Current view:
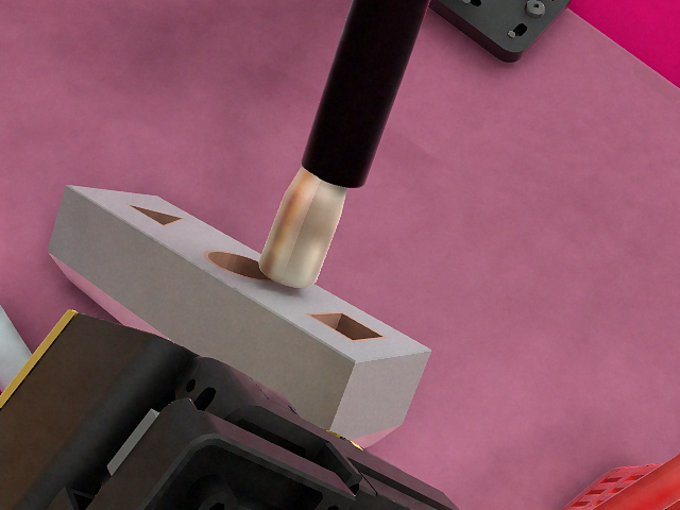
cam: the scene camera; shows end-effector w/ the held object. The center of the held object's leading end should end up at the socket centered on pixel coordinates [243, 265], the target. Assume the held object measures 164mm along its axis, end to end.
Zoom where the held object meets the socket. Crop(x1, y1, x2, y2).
crop(140, 60, 480, 400)
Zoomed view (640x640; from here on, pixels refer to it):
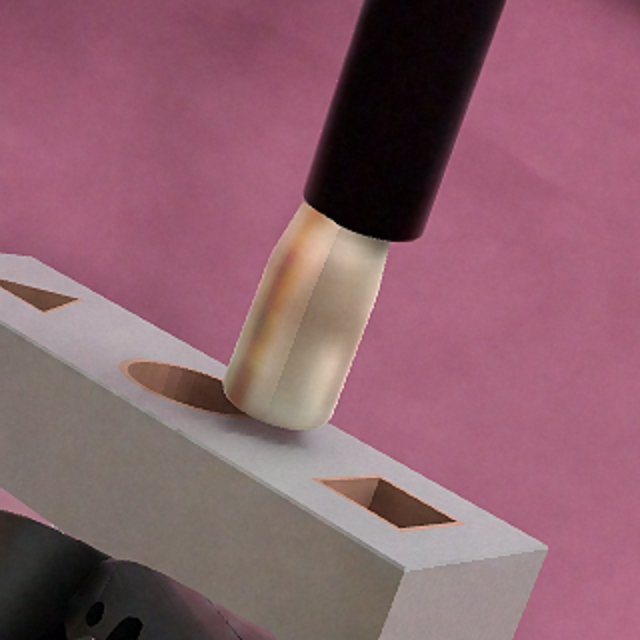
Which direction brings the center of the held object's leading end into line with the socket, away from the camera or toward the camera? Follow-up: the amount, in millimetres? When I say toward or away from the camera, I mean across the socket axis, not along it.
10 mm away
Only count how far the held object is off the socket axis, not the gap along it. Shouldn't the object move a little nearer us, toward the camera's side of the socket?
No
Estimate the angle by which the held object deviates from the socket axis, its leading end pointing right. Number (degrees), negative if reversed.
1
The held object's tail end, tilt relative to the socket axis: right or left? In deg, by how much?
1° left
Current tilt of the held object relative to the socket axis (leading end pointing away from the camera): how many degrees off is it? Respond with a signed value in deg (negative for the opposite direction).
13
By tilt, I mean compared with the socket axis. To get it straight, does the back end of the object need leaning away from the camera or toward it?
Away from the camera
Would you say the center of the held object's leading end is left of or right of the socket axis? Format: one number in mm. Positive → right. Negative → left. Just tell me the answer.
17
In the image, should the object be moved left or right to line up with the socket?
Left
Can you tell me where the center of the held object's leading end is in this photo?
(275, 403)
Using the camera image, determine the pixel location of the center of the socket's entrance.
(194, 387)
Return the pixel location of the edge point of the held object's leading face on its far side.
(282, 379)
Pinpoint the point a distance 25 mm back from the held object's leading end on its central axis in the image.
(312, 295)
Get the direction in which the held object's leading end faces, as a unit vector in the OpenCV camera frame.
[-0.32, 0.86, 0.41]
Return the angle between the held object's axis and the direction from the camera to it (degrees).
63
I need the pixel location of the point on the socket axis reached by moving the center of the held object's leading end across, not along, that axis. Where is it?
(201, 366)
